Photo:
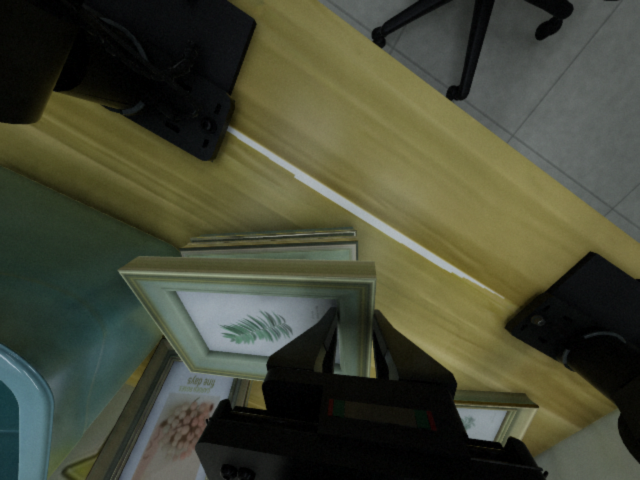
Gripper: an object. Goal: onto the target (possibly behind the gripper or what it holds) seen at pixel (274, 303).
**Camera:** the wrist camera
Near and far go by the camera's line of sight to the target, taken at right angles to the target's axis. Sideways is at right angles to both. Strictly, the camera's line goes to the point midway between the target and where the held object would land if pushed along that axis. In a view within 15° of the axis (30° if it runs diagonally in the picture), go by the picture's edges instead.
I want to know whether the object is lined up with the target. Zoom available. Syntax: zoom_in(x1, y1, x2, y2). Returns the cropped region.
zoom_in(50, 90, 440, 480)
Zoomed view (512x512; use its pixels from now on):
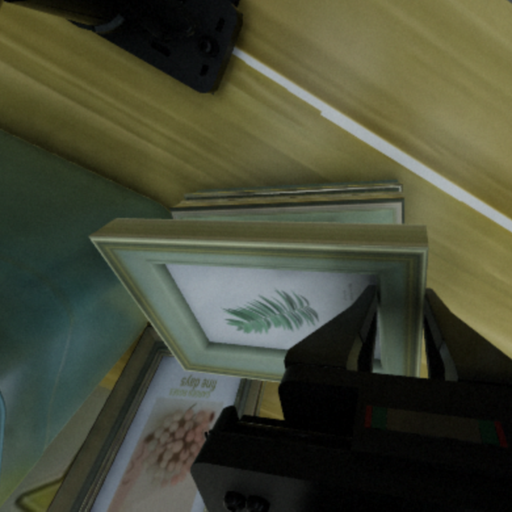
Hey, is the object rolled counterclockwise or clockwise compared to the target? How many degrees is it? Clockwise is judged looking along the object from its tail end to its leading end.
0°
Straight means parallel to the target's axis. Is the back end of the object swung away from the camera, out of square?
Yes
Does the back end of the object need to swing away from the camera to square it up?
No
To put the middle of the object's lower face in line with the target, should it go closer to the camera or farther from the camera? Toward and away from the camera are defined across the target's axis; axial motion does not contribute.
farther
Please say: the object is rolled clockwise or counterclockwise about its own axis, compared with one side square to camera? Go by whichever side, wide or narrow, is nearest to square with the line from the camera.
counterclockwise
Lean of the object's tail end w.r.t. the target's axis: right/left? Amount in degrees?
left, 1°
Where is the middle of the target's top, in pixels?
(294, 280)
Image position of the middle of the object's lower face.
(281, 302)
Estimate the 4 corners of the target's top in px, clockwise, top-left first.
(168, 209), (403, 200), (403, 340), (208, 342)
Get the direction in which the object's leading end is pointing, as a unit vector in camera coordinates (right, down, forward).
[0.15, -0.51, 0.85]
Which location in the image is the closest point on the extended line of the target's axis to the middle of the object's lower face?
(279, 317)
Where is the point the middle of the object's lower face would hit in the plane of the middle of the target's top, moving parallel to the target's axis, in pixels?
(296, 267)
